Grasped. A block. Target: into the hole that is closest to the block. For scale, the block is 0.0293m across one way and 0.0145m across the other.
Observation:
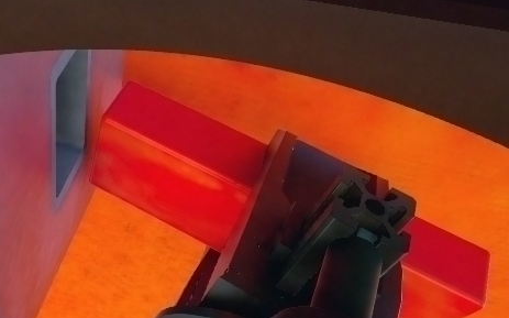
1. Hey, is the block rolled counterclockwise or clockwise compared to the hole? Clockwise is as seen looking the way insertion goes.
counterclockwise

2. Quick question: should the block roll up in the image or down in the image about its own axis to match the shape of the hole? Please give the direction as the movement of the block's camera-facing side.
up

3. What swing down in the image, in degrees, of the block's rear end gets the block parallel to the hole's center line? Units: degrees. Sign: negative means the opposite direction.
-11.9

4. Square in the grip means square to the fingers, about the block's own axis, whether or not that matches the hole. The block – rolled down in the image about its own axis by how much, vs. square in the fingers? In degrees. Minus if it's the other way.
8.2

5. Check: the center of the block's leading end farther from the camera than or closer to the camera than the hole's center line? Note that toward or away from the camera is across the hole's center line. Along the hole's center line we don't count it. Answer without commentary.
farther

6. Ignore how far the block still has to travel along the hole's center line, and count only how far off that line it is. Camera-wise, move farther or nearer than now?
Nearer

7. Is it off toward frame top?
No

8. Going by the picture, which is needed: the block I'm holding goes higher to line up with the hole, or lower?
higher
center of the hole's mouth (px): [71, 118]
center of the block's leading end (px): [106, 132]
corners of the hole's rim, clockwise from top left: [89, 30], [84, 146], [56, 200], [55, 81]
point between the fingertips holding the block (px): [287, 213]
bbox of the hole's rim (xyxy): [55, 30, 89, 200]
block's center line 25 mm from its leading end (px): [196, 178]
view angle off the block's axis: 79.4°
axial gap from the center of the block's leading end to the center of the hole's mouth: 3.8 mm
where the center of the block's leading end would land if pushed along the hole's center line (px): [92, 129]
